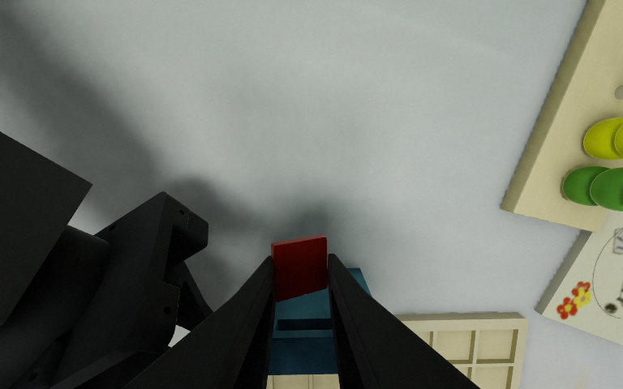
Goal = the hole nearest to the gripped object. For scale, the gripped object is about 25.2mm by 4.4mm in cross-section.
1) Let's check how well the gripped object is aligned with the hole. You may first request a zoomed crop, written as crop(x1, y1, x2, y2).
crop(190, 200, 340, 350)
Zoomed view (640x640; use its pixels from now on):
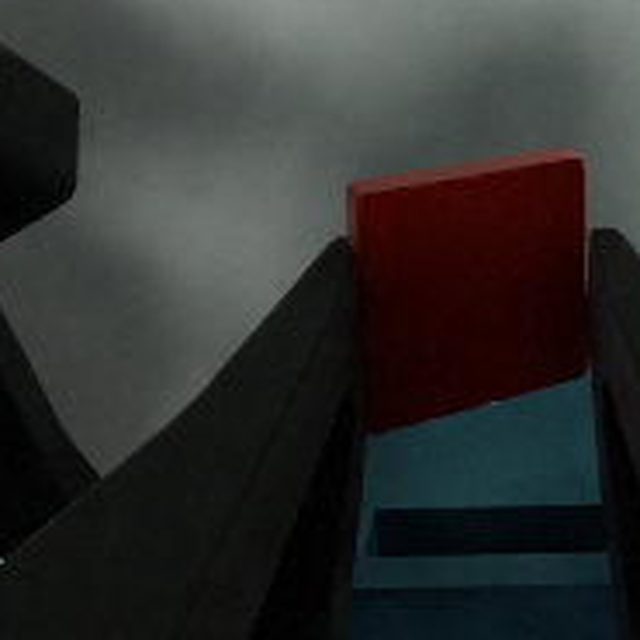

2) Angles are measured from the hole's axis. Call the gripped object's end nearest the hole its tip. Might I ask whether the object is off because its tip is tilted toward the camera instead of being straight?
Yes

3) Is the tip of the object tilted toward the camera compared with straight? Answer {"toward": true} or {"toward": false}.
{"toward": true}

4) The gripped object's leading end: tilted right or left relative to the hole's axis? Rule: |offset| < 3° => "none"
none

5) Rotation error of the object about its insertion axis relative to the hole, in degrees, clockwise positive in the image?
-26

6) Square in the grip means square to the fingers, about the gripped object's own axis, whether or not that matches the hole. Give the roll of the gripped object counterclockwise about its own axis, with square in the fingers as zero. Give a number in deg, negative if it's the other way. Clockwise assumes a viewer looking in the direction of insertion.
24
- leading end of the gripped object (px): [476, 397]
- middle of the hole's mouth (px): [496, 529]
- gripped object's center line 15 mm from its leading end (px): [472, 263]
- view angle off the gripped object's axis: 59°
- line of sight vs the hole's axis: 51°
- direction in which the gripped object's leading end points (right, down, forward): [0.02, 0.99, 0.13]
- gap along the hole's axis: 16.1 mm
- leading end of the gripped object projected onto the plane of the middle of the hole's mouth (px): [481, 532]
